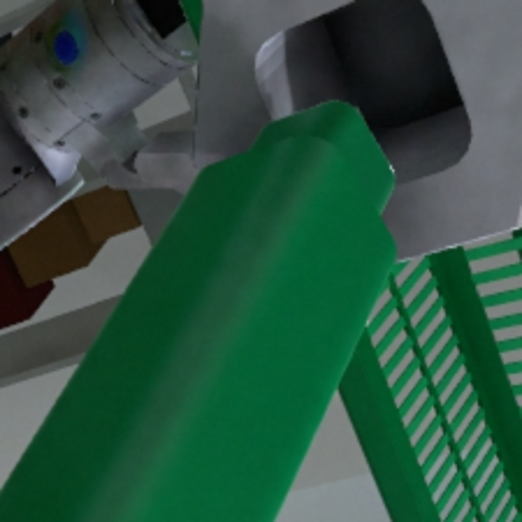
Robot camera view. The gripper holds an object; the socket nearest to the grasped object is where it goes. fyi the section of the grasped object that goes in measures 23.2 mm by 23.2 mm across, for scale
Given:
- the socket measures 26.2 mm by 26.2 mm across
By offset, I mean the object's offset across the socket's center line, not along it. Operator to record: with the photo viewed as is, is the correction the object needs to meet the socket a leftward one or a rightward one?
Rightward
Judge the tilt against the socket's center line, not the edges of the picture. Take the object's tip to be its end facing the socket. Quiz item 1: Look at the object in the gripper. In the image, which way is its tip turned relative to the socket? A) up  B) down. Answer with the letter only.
A
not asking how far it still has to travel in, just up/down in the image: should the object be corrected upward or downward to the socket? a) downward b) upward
b
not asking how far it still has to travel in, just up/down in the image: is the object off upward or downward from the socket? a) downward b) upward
a
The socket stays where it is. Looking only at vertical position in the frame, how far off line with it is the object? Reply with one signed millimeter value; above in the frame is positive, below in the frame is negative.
-5.8 mm
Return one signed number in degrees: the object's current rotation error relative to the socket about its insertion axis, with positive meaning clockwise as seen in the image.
-2
